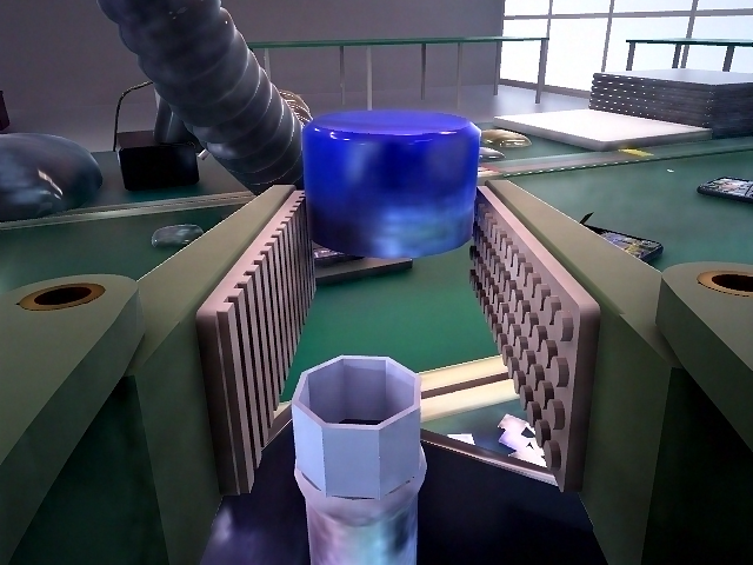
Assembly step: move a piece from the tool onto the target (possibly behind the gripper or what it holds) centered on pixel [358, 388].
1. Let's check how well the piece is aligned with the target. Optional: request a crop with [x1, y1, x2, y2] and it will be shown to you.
[160, 90, 590, 520]
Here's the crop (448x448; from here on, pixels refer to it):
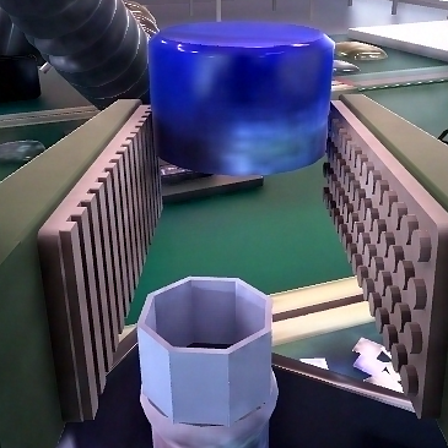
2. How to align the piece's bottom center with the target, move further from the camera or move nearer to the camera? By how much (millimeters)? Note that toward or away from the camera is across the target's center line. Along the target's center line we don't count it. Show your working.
Bottom at [239, 144], target at [206, 311]
Gap along the axis ≈ 33.0 mm
Pushed straight on, it lands at [240, 286]
Its miss has a component of 24.7 px further from the camera
Scale that way ≈ 2.6 px/mm
Offset = 24.7 / 2.6 = 9.5 mm
So: nearer, 9.5 mm
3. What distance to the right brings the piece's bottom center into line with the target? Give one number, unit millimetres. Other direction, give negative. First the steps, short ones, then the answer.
Bottom at [239, 144], target at [206, 311]
Gap along the axis ≈ 33.0 mm
Pushed straight on, it lands at [240, 286]
Its miss has a component of 33.6 px to the right
Scale that way ≈ 4.69 px/mm
Offset = 33.6 / 4.69 = 7.2 mm
So: -7.2
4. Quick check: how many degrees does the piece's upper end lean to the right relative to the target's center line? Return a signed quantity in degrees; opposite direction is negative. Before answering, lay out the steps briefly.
Bottom at [239, 144]
20 mm back along its center line: [240, 41]
If it were straight, that would be at [238, 41]
The difference has a component of 2.0 px to the right
At about 5.41 px/mm, that's 2.0 / 5.41 = 0.4 mm
Its upper end leans asin(0.4 / 20) = 1° that way, so its bottom points to the left
So: 1
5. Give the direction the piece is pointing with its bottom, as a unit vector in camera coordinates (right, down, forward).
[0.00, 0.91, 0.41]
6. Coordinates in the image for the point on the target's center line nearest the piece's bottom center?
[202, 161]
